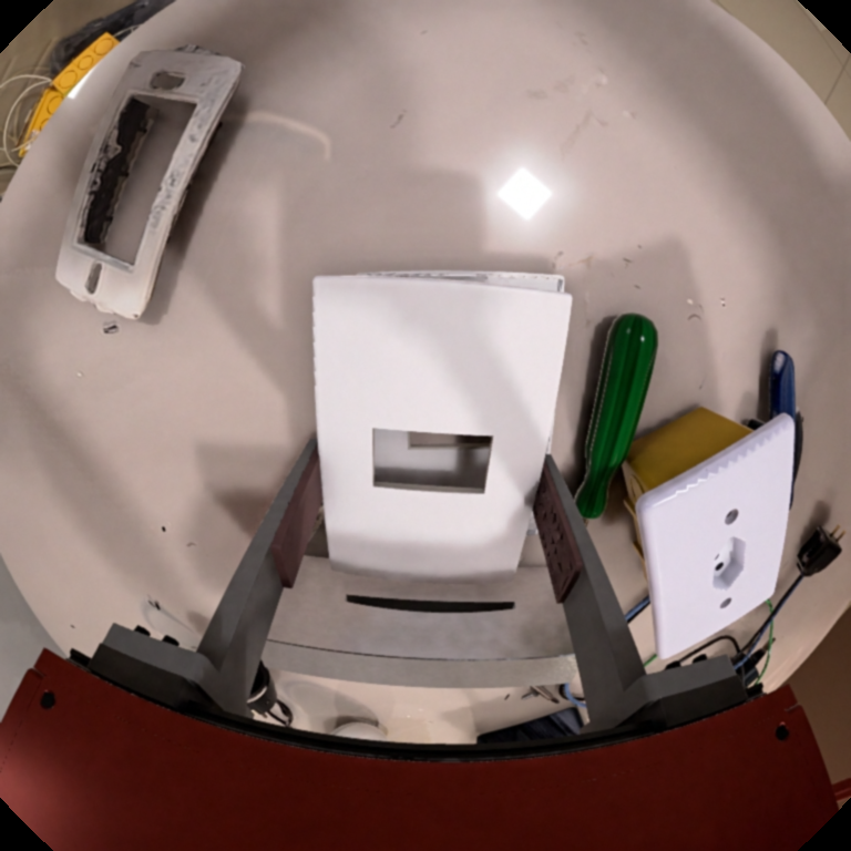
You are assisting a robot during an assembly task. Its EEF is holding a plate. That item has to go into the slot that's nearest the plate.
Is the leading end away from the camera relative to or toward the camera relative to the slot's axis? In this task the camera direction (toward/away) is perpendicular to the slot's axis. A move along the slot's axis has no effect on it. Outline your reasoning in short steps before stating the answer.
Leading end at [421, 578], slot at [430, 606]
Gap along the axis ≈ 20.5 mm
Pushed straight in, it lands at [420, 609]
Its miss has a component of 3.2 px toward the camera
Scale that way ≈ 1.55 px/mm
Offset = 3.2 / 1.55 = 2.1 mm
Answer: Toward
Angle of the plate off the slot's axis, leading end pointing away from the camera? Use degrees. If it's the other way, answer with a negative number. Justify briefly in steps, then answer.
Leading end at [421, 578]
50 mm back along its center line: [429, 483]
If it were straight, that would be at [426, 479]
The difference has a component of 3.2 px toward the camera
At about 1.38 px/mm, that's 3.2 / 1.38 = 2.3 mm
Its tail end leans asin(2.3 / 50) = 3° that way, so its leading end points away from the camera
Answer: 3
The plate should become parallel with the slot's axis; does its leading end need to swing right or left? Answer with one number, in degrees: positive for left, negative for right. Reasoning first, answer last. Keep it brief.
Leading end at [421, 578]
50 mm back along its center line: [429, 483]
If it were straight, that would be at [426, 479]
The difference has a component of 3.0 px right
At about 2.77 px/mm, that's 3.0 / 2.77 = 1.1 mm
Its tail end leans asin(1.1 / 50) = 1° that way, so its leading end points left
Answer: -1
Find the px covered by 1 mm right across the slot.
2.1
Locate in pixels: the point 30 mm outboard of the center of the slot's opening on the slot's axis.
[433, 560]
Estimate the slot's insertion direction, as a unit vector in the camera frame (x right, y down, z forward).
[-0.04, 0.93, 0.37]
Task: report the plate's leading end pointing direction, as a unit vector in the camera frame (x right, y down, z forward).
[-0.06, 0.91, 0.41]
